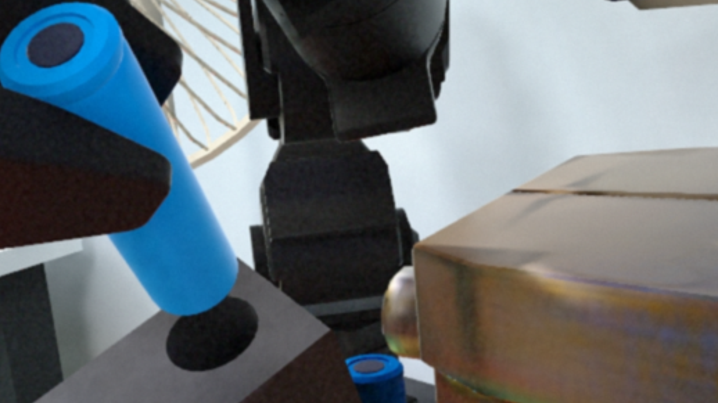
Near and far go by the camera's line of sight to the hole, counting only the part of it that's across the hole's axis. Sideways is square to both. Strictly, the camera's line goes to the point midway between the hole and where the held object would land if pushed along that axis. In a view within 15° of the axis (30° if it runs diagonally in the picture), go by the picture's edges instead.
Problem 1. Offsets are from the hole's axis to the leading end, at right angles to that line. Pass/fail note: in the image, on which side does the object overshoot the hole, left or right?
Right
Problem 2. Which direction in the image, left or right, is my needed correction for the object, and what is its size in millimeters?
Left, 2 mm
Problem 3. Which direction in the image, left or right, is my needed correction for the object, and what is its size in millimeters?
Left, 2 mm
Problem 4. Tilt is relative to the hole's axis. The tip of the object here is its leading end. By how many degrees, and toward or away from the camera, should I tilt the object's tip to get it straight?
15 degrees, toward the camera.
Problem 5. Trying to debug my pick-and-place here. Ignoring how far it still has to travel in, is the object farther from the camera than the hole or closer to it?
Closer
